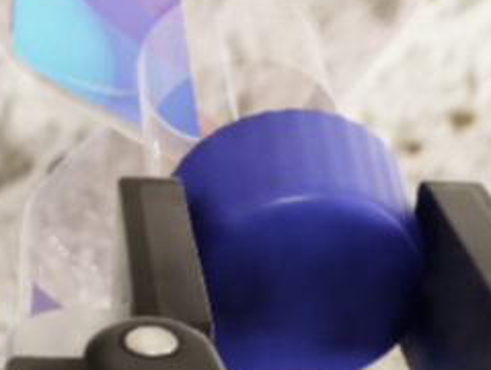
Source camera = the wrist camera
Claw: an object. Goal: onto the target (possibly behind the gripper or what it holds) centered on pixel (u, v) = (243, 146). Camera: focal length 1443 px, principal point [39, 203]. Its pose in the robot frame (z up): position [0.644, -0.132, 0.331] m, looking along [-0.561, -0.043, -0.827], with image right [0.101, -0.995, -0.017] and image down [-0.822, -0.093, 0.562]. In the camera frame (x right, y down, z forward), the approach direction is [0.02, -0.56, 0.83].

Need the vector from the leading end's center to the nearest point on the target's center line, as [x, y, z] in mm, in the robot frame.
[2.9, 4.5, 0.0]

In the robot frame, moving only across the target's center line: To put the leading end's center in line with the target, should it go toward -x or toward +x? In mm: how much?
+x, 3 mm

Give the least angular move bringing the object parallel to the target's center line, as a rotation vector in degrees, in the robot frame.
[0, 2, 0]

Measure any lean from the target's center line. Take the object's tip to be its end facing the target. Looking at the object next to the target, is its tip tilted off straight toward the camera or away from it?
Its tip is tilted off toward the camera.

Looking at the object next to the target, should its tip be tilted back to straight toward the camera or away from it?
Its tip should be tilted back away from the camera.

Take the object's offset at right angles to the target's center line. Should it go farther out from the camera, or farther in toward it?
Farther in toward the camera, 4 mm.

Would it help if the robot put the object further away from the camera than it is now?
No

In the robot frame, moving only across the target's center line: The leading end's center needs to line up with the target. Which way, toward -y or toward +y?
+y

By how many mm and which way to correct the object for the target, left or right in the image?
3 mm left

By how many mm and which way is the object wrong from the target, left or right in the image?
3 mm right

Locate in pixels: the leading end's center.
[283, 213]

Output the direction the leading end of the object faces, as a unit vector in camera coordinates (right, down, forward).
[0.01, -0.59, 0.81]

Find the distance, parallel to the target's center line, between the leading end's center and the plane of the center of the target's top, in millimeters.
10 mm

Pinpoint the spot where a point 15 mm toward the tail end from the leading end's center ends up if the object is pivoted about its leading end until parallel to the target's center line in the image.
[299, 285]

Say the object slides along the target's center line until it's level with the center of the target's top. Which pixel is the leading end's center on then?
[273, 168]
